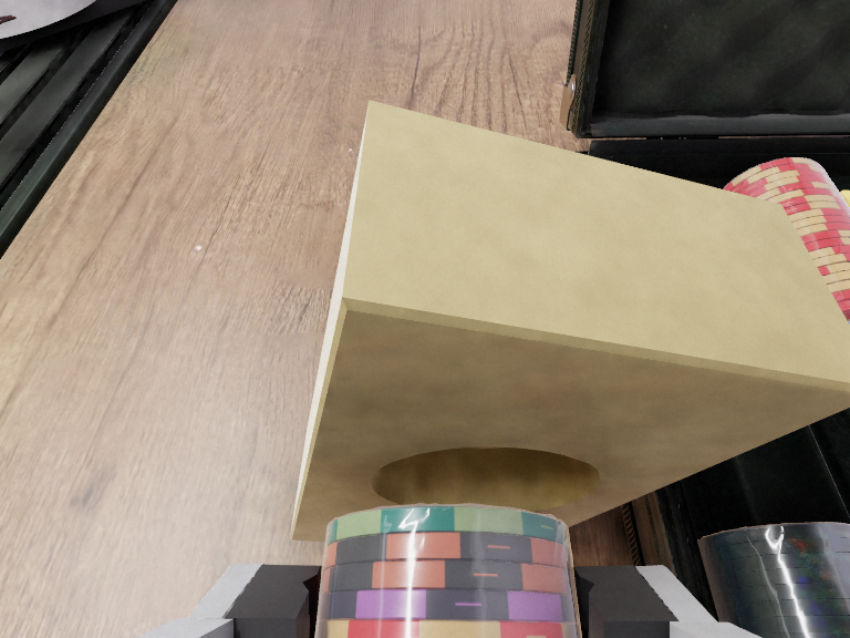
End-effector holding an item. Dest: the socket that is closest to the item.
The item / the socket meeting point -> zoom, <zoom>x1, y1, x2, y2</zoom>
<zoom>170, 148, 660, 638</zoom>
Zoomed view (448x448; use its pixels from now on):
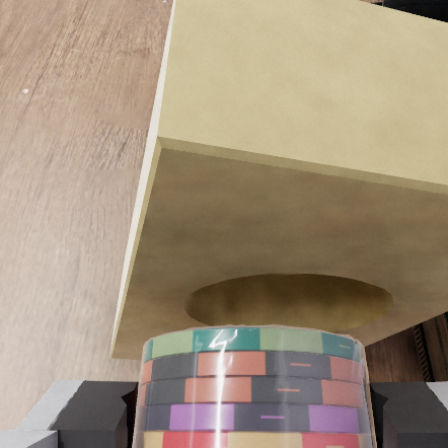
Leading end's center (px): [252, 345]
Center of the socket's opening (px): [287, 310]
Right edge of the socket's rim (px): [393, 309]
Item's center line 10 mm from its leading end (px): [253, 405]
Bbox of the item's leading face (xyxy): [143, 321, 363, 361]
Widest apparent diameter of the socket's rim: 210 px
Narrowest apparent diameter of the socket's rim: 62 px
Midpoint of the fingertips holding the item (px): [252, 416]
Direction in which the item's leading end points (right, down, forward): [0.01, -0.85, 0.53]
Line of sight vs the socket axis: 74°
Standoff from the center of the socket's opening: 7.6 mm
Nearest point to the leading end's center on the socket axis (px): [289, 349]
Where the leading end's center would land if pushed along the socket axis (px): [252, 305]
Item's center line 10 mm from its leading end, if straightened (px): [253, 405]

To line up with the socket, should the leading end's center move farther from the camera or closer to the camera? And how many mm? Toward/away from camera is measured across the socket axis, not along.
3.6 mm farther

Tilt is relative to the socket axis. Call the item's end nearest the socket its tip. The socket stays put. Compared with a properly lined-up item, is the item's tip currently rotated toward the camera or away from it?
The tip is rotated 2° toward the camera.

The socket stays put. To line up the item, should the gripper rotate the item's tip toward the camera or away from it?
Rotate the tip 2° away from the camera.
